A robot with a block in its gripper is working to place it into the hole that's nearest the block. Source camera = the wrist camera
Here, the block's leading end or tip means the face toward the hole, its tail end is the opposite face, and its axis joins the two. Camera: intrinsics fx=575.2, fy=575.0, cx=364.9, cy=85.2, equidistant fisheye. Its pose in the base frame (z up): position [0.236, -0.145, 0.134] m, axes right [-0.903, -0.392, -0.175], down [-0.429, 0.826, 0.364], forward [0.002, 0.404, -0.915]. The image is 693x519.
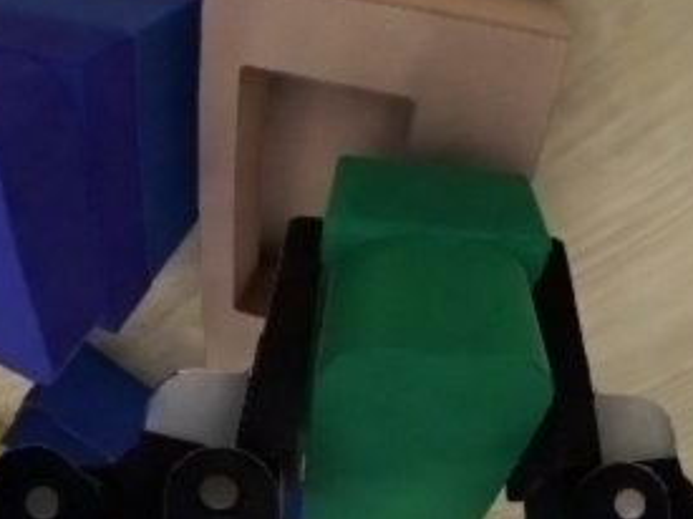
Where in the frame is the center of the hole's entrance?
[309, 223]

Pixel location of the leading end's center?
[406, 307]

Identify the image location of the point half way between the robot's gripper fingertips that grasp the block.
[419, 265]

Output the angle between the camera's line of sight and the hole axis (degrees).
39°

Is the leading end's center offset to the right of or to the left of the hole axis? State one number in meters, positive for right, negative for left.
+0.0231

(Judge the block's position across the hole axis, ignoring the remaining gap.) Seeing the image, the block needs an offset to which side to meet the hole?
The left

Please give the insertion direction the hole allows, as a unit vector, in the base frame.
[0.00, 0.00, -1.00]

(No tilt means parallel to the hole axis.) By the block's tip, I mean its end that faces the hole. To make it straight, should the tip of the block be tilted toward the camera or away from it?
The tip should be tilted 2° toward the camera.

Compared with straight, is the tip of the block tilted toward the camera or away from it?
The tip is tilted 2° away from the camera.

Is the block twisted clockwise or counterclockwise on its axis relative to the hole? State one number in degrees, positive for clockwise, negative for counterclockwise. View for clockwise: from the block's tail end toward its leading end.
-2

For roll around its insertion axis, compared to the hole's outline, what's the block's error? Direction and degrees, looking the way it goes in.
Counterclockwise 2°

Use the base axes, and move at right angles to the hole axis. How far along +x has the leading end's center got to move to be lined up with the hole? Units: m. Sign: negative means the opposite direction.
+0.0231
